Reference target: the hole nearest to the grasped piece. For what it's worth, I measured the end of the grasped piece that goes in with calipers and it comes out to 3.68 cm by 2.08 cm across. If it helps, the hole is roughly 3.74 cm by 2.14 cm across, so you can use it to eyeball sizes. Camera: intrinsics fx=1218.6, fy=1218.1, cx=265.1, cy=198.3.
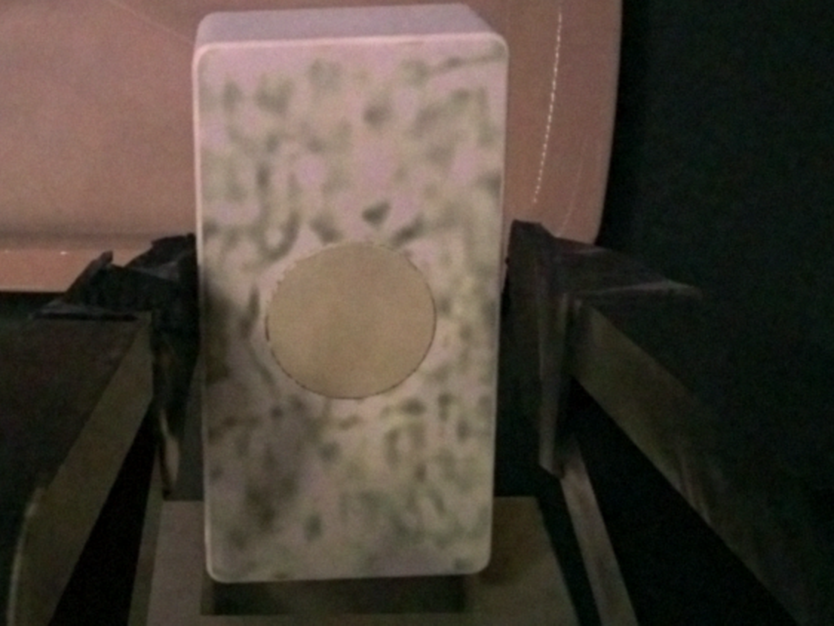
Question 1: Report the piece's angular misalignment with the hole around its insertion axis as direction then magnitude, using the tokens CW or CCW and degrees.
CCW 2

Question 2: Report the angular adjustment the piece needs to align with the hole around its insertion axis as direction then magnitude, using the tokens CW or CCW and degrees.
CW 2

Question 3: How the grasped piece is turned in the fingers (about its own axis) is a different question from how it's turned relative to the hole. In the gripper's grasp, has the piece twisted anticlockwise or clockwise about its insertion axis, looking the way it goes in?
Anticlockwise
